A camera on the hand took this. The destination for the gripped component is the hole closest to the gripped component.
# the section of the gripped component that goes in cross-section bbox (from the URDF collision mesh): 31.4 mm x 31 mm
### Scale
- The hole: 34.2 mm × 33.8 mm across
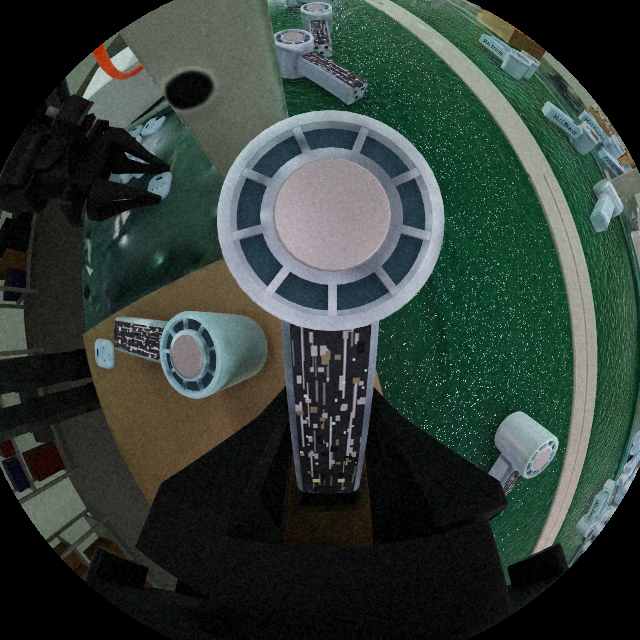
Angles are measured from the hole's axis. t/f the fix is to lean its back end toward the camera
true

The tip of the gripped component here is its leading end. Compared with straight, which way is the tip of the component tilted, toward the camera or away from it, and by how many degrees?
Toward the camera, 3°

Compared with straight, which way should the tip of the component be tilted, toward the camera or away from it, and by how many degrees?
Away from the camera, 3°
